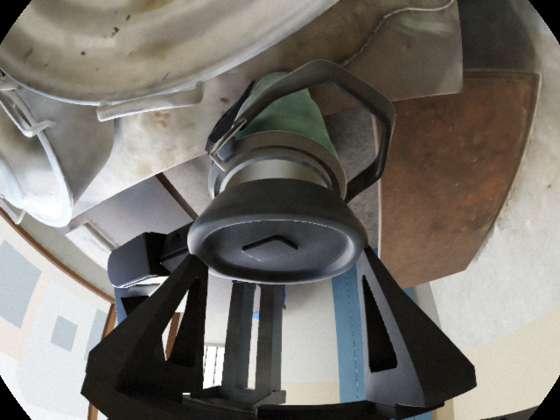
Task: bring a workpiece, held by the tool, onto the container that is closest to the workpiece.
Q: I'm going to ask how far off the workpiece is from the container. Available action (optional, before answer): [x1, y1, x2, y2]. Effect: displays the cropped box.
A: [180, 100, 440, 360]
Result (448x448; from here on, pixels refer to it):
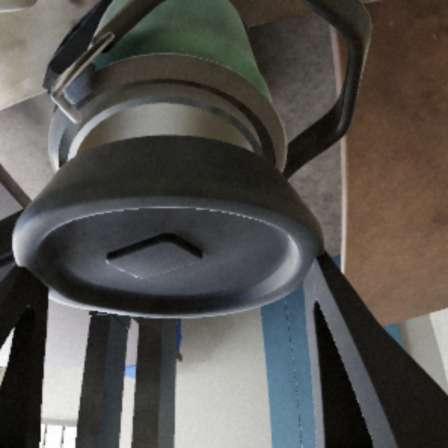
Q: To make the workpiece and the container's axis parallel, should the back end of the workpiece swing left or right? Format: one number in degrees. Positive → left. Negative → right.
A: 1
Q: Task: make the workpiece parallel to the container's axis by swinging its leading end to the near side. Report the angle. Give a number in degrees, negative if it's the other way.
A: -9
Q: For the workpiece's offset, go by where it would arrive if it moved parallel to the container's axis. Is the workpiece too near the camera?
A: Yes
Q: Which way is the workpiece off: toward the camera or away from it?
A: Toward the camera, 3.8 mm.
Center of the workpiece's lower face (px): (163, 218)
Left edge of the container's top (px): (67, 176)
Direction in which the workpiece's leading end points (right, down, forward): [0.01, -0.82, 0.57]
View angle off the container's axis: 46°
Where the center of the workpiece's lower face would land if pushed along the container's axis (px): (166, 173)
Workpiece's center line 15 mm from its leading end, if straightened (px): (162, 260)
